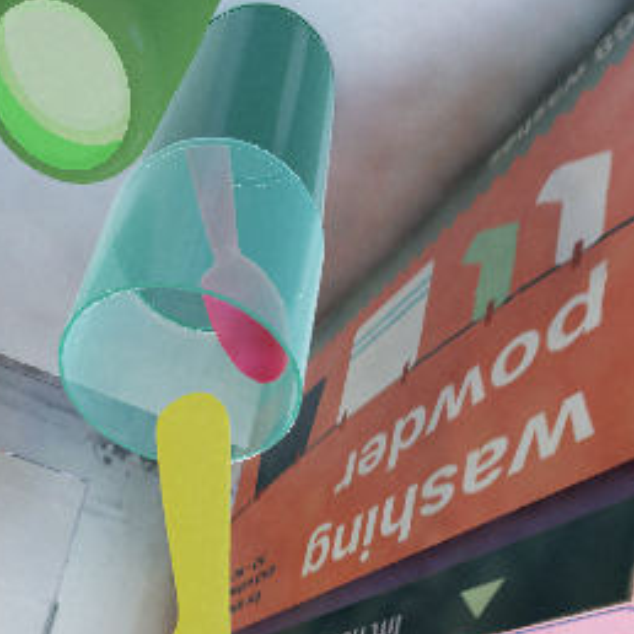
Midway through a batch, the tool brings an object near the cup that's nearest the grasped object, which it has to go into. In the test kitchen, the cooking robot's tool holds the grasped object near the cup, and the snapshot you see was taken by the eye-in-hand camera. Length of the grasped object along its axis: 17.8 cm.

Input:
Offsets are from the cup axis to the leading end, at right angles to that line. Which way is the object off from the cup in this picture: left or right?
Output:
right

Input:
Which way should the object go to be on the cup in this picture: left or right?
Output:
left

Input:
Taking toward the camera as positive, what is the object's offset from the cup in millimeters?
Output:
3 mm

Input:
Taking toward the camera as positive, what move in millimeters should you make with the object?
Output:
-3 mm

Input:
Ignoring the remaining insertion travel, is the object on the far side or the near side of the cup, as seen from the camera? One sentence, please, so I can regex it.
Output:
It is on the near side.

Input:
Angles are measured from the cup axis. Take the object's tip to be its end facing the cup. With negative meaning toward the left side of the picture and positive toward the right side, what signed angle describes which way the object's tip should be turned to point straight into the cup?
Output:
+11°

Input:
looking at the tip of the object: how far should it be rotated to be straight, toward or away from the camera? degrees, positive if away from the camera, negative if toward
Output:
-11°

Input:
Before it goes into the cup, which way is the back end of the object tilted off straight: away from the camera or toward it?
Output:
The back end is tilted 11° toward the camera.
